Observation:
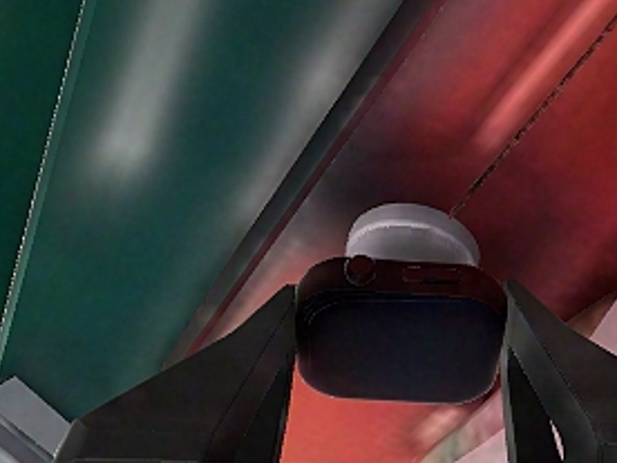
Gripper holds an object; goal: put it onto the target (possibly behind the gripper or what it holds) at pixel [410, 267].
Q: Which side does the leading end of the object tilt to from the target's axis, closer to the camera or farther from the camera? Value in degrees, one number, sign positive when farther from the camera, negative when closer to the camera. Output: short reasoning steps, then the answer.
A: If it were straight, the object would be seen about 55° from end-on
It's seen about 54° from end-on
Its back end leans 55 - 54 = 1° closer to the camera, so its leading end points farther from the camera
Answer: +1
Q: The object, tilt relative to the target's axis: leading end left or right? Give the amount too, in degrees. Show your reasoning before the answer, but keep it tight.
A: Leading end at (401, 308)
10 mm back along its center line: (398, 349)
If it were straight, that would be at (391, 348)
The difference has a component of 6.3 px right
At about 4.84 px/mm, that's 6.3 / 4.84 = 1.3 mm
Its back end leans asin(1.3 / 10) = 7° that way, so its leading end points left
Answer: 7° left
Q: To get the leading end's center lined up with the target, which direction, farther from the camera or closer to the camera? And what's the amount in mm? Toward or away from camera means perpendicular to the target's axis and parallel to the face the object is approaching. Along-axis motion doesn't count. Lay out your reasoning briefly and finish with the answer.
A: Leading end at (401, 308), target at (410, 267)
Gap along the axis ≈ 9.4 mm
Pushed straight on, it lands at (409, 272)
Its miss has a component of 4.8 px farther from the camera
Scale that way ≈ 2.79 px/mm
Offset = 4.8 / 2.79 = 1.7 mm
Answer: 1.7 mm closer
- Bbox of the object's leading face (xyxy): [307, 248, 502, 361]
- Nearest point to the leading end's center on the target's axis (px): (402, 303)
